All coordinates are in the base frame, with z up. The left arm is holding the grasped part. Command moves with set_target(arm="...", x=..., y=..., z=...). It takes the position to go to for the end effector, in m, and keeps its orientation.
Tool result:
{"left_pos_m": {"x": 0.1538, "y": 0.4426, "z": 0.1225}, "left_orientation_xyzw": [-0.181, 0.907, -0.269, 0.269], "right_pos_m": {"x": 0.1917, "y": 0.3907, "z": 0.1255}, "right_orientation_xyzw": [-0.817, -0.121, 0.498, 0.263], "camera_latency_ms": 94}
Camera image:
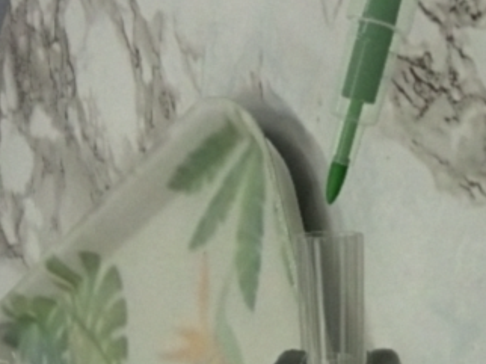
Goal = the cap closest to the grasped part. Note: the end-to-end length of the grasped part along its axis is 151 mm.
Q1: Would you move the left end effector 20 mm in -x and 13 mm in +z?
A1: set_target(arm="left", x=0.1338, y=0.4426, z=0.1355)
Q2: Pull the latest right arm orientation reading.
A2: [-0.817, -0.121, 0.498, 0.263]
